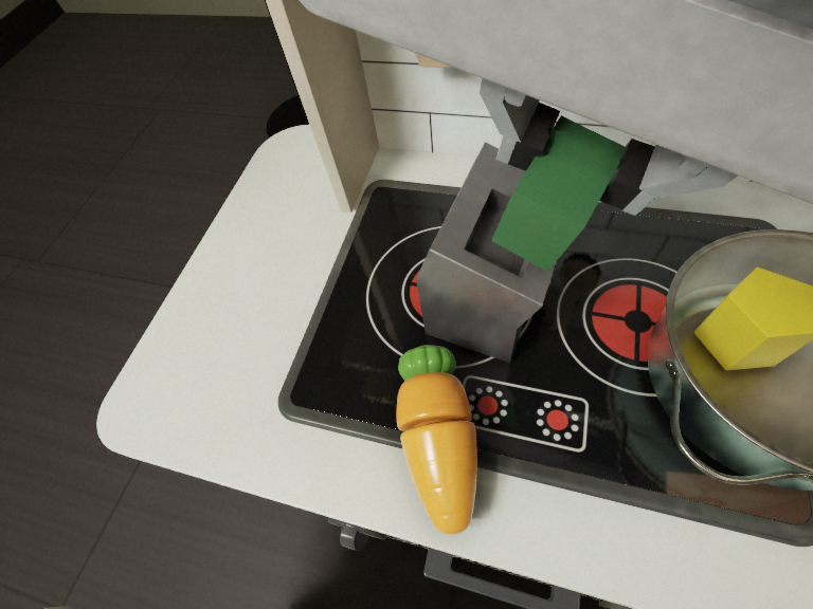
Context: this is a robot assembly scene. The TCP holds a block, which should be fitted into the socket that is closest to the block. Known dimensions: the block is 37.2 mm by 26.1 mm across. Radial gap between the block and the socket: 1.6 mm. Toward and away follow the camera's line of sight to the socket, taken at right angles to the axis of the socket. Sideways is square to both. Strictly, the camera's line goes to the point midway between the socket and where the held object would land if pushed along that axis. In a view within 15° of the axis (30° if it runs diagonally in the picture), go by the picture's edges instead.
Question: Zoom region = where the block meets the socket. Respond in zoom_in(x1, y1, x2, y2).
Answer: zoom_in(370, 50, 650, 330)
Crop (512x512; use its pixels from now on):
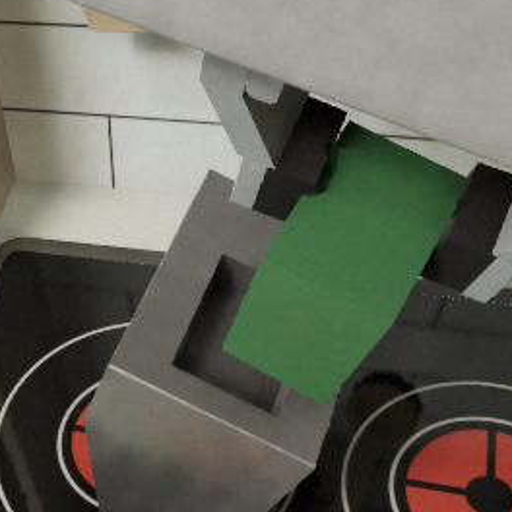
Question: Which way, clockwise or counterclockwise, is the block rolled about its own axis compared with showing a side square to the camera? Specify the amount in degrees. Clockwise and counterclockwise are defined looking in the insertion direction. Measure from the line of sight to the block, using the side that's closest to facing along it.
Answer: 1° counterclockwise
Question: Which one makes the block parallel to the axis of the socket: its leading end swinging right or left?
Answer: Left
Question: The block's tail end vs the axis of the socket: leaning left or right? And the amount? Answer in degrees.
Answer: 4° left
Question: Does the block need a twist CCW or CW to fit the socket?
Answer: It needs a 7° twist CCW.
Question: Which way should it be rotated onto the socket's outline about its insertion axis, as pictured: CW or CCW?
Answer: CCW
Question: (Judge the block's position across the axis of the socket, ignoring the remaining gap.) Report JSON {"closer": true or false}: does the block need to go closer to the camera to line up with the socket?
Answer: {"closer": false}
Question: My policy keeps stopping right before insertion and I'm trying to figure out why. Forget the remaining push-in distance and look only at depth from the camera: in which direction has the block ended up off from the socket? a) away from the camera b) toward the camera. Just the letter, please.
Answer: b
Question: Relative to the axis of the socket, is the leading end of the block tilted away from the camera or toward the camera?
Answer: Away
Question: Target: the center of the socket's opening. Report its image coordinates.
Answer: (249, 331)
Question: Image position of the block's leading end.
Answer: (308, 315)
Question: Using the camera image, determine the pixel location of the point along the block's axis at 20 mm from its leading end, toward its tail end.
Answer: (338, 268)
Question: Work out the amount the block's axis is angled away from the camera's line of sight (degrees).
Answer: 33
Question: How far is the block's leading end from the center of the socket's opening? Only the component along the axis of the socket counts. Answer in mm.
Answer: 20.3 mm
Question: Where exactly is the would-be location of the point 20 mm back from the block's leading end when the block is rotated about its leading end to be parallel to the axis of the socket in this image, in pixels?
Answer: (352, 260)
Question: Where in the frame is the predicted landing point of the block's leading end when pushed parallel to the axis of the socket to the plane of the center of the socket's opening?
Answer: (272, 361)
